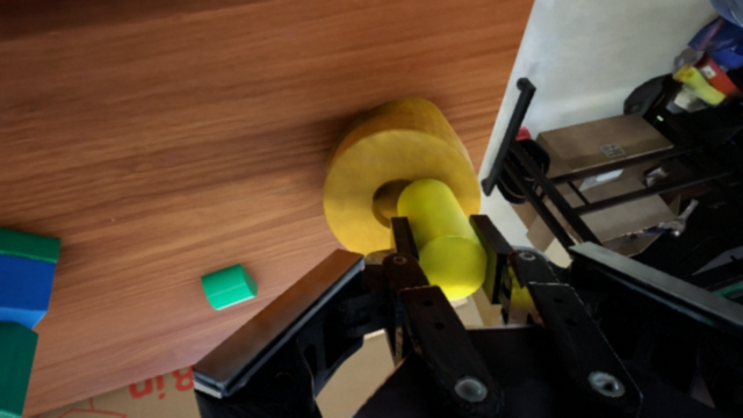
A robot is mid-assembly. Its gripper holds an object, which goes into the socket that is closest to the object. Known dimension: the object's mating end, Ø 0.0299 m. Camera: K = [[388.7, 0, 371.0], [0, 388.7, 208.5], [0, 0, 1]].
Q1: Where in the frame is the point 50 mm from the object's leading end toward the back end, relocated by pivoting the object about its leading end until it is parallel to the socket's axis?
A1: x=432, y=264
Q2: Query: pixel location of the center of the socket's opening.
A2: x=400, y=205
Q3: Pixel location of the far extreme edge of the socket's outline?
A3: x=402, y=230
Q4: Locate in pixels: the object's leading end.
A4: x=425, y=205
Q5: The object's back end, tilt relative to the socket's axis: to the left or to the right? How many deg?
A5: Right, 5.4 deg
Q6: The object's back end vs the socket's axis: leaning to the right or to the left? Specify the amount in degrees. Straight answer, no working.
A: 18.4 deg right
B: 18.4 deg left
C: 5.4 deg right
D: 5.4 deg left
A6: C
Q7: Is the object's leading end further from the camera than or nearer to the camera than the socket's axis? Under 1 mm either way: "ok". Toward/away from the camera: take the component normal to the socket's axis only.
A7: ok
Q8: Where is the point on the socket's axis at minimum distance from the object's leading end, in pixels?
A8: x=400, y=207
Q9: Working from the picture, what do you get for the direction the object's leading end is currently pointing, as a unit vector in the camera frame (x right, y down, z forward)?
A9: [-0.02, -0.43, 0.90]
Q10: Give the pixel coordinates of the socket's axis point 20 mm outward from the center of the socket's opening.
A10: x=400, y=226
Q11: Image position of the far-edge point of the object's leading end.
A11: x=427, y=230
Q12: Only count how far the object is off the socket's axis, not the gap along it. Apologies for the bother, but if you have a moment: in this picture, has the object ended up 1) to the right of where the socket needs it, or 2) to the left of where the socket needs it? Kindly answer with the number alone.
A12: 1
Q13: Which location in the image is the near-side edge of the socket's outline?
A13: x=398, y=179
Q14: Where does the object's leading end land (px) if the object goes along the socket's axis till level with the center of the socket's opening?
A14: x=425, y=203
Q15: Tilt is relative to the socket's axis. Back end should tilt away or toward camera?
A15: away
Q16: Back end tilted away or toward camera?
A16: toward
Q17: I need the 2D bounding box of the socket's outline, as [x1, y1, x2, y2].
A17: [371, 179, 430, 230]
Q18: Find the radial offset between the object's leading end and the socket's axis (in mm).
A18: 13 mm
